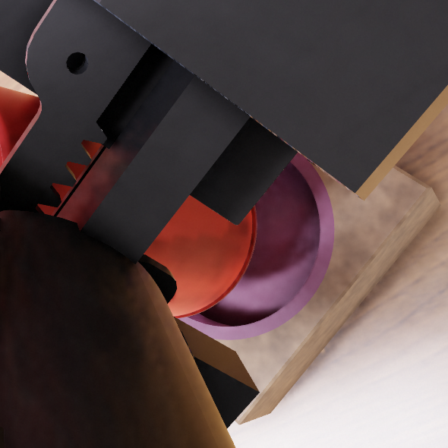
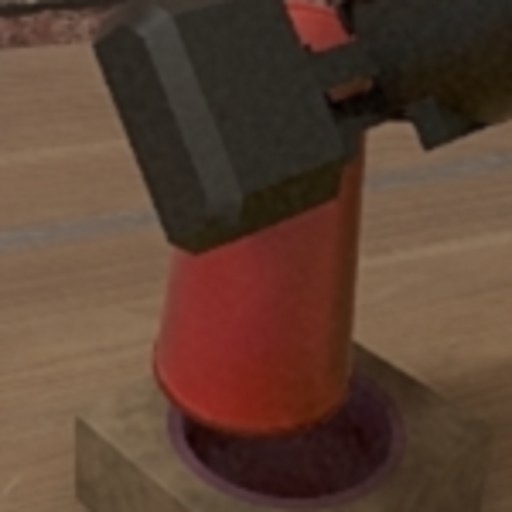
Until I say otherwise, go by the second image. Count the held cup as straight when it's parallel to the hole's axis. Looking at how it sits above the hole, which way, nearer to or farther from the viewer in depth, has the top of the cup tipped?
Toward the viewer
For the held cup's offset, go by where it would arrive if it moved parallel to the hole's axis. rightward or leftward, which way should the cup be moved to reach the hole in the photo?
rightward
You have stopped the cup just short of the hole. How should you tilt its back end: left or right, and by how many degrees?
Left, 2.1°
